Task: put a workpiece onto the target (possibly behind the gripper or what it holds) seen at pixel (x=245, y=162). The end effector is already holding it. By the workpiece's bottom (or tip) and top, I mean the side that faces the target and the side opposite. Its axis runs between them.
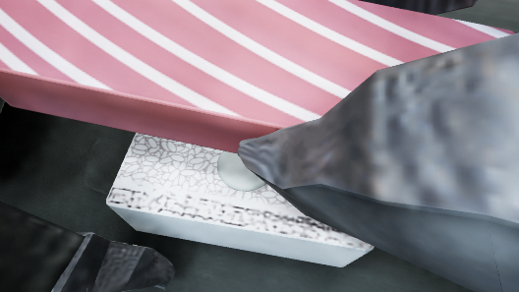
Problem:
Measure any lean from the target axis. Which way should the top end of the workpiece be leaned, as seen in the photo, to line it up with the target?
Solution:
Left
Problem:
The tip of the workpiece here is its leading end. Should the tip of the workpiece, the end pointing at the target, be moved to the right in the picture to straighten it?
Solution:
Yes
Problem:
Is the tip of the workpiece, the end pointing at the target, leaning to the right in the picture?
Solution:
No
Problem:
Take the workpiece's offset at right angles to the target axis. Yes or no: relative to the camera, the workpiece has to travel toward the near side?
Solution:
No
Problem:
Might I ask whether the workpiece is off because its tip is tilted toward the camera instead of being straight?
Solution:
No
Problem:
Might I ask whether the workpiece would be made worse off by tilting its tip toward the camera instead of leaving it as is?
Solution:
No
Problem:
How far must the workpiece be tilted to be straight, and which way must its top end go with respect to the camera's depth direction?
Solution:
8 degrees, top end away from the camera
